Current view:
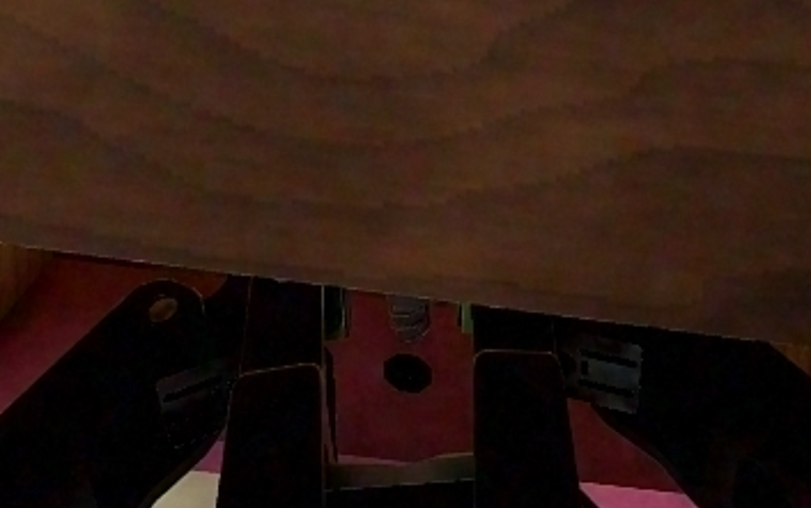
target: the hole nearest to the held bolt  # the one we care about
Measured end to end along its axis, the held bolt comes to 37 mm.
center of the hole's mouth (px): (408,369)
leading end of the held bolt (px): (411,337)
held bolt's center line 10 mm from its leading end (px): (408,300)
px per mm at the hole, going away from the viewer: 3.2
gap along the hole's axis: 9.1 mm
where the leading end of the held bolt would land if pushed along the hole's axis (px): (405,371)
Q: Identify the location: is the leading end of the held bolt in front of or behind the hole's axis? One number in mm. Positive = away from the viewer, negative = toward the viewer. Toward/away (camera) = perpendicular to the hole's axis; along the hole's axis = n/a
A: -0.7
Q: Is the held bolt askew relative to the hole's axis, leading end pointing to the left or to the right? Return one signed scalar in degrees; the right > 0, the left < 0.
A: 13
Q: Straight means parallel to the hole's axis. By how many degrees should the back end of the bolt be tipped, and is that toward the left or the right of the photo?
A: 13°, toward the right.
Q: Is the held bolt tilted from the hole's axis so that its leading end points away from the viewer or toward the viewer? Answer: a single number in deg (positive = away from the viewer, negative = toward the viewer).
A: 2
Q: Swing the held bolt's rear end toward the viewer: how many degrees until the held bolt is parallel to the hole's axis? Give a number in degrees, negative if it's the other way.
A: -2
